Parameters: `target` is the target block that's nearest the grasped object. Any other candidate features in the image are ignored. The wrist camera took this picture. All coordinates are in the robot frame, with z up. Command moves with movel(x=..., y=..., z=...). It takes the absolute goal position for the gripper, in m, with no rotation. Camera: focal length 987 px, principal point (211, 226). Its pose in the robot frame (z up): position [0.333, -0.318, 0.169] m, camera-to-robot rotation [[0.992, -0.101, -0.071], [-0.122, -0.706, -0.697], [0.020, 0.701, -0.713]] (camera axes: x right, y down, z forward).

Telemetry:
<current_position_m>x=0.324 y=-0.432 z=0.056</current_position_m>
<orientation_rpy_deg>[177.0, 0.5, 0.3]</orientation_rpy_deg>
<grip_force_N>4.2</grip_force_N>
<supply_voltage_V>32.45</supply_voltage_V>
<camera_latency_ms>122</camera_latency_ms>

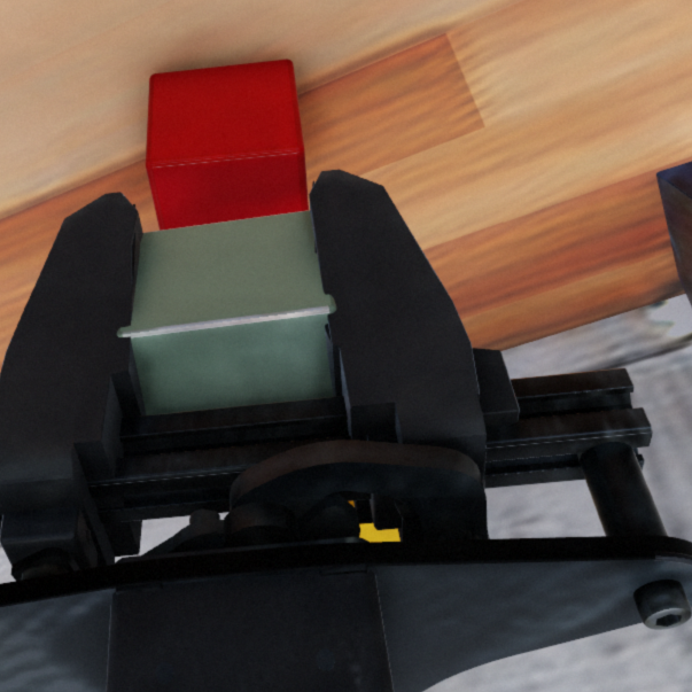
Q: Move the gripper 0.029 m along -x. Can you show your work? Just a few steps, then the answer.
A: Now at x=0.324 y=-0.432 z=0.056
Move by x=-0.029 y=0.000 z=0.000
x: 0.324 - 0.029 = 0.295
y: -0.432 + 0.000 = -0.432
z: 0.056 + 0.000 = 0.056
Final answer: movel(x=0.295, y=-0.432, z=0.056)

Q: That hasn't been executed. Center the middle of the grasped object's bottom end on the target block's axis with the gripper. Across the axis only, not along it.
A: movel(x=0.323, y=-0.444, z=0.056)
